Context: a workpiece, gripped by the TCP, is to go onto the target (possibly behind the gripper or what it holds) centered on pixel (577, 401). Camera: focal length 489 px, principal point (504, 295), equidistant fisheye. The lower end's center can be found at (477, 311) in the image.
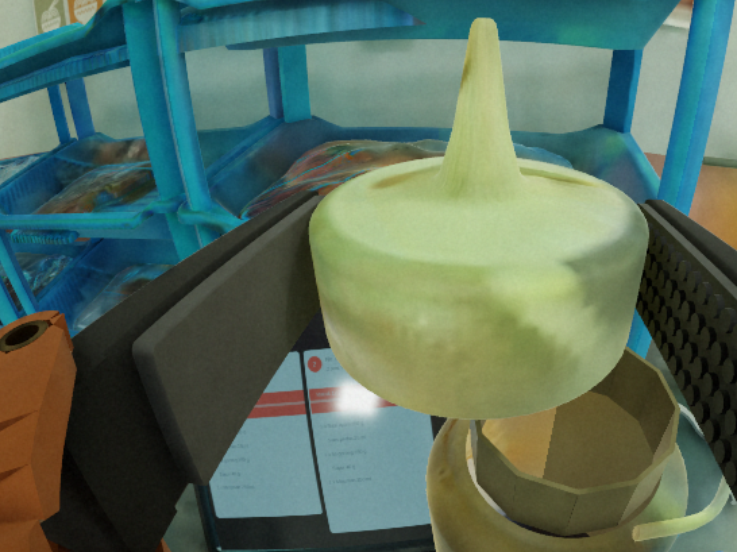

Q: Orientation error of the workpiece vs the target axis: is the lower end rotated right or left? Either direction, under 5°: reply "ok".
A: ok

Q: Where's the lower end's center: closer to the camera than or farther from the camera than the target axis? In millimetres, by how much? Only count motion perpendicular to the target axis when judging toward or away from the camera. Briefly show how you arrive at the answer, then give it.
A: Lower end at (477, 311), target at (577, 401)
Gap along the axis ≈ 32.9 mm
Pushed straight on, it lands at (476, 410)
Its miss has a component of 21.2 px closer to the camera
Scale that way ≈ 2.86 px/mm
Offset = 21.2 / 2.86 = 7.4 mm
=> 7.4 mm closer

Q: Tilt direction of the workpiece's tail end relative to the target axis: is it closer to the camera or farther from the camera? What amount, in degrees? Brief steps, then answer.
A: If it were straight, the workpiece would be seen about 51° from end-on
It's seen about 56° from end-on
Its tail end leans 56 - 51 = 5° farther from the camera, so its lower end points closer to the camera
=> 5° farther

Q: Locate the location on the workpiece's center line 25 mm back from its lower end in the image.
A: (479, 202)

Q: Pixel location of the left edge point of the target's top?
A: (471, 388)

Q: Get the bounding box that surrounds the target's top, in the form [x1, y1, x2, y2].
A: [470, 331, 678, 494]

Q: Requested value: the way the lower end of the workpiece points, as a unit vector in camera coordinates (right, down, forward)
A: [-0.04, 0.85, 0.53]

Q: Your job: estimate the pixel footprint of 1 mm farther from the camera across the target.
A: 2.8

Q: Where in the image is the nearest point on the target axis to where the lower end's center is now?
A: (599, 305)

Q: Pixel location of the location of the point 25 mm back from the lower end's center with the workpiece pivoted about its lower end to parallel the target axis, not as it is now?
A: (479, 207)
